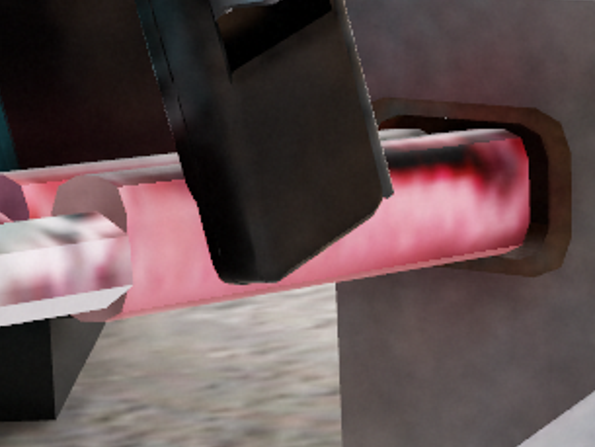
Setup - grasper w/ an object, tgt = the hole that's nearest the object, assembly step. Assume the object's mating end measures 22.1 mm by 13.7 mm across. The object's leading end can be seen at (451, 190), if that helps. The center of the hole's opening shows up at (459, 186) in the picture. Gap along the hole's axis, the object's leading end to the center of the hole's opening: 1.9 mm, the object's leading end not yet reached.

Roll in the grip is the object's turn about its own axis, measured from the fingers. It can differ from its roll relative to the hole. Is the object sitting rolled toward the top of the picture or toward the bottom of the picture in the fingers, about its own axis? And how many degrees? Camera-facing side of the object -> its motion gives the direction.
0.3 degrees up
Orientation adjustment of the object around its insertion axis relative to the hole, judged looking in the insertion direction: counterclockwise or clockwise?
clockwise
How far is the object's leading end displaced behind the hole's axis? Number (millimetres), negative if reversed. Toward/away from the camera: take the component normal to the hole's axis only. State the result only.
-0.2
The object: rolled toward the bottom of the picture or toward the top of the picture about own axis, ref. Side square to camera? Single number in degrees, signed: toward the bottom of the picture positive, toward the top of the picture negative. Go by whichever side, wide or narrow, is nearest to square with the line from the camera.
7.2
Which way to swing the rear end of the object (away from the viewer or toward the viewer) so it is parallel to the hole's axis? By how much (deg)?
2.1 degrees toward
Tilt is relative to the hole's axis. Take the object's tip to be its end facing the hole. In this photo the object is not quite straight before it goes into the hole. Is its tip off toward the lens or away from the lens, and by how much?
Toward the lens, 2.1°
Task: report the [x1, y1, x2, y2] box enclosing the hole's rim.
[372, 114, 548, 258]
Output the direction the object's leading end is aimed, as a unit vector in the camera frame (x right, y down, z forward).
[0.64, -0.09, 0.76]
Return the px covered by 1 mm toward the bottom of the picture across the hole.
9.0
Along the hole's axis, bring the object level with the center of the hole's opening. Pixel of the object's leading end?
(461, 186)
